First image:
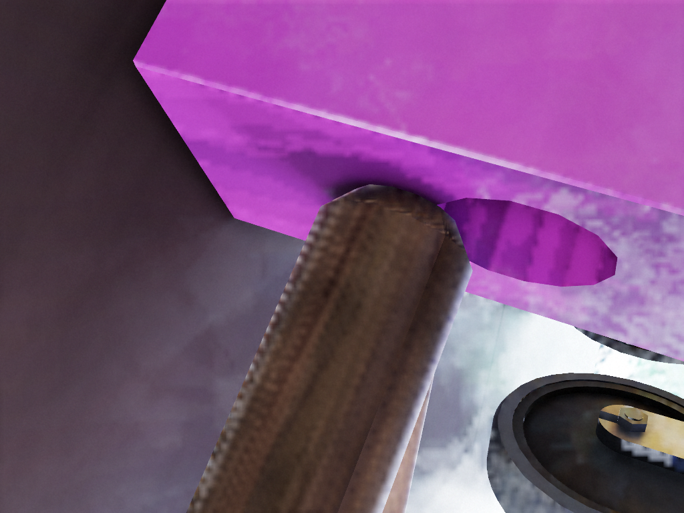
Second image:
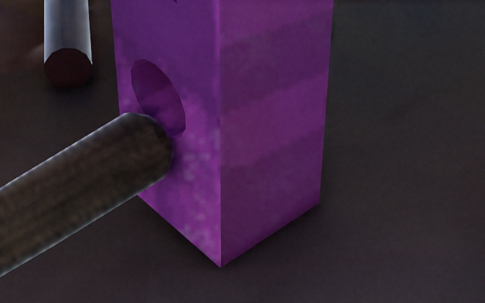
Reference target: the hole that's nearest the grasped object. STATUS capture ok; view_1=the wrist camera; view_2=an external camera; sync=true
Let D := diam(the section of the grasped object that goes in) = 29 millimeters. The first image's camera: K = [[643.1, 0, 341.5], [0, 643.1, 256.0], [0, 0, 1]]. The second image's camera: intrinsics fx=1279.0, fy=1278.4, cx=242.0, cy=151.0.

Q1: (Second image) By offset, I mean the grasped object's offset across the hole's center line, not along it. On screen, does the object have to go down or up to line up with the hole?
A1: Up
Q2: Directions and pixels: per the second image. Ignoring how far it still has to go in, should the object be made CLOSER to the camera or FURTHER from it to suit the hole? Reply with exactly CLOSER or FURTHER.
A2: CLOSER
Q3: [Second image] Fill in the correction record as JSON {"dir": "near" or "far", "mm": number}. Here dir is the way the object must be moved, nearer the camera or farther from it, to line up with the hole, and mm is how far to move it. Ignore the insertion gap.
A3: {"dir": "near", "mm": 16.0}
